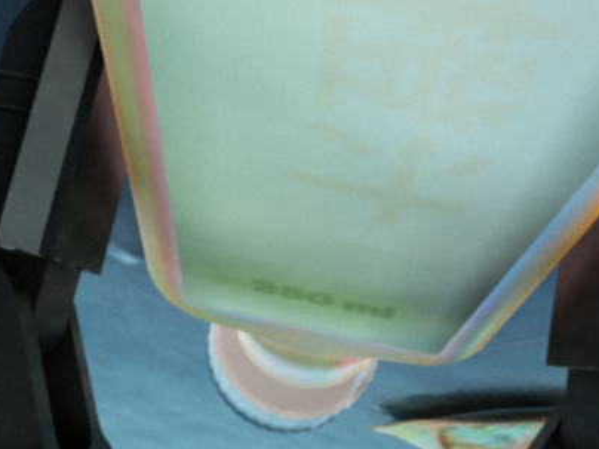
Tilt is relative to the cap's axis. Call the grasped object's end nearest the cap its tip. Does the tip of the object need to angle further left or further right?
Further left
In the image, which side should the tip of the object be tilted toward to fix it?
Left
